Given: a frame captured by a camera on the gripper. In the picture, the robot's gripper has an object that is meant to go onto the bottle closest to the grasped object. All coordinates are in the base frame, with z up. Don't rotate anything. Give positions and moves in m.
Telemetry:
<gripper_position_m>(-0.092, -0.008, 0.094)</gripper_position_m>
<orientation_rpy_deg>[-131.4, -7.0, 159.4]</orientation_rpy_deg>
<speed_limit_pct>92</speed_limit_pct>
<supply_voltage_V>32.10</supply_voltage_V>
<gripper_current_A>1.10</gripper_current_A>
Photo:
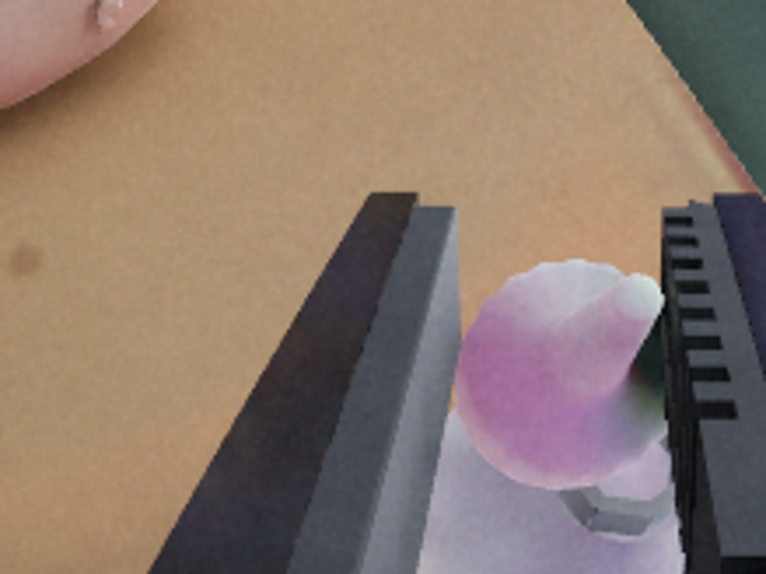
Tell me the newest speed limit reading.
92%
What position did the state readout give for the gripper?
(-0.092, -0.008, 0.094)
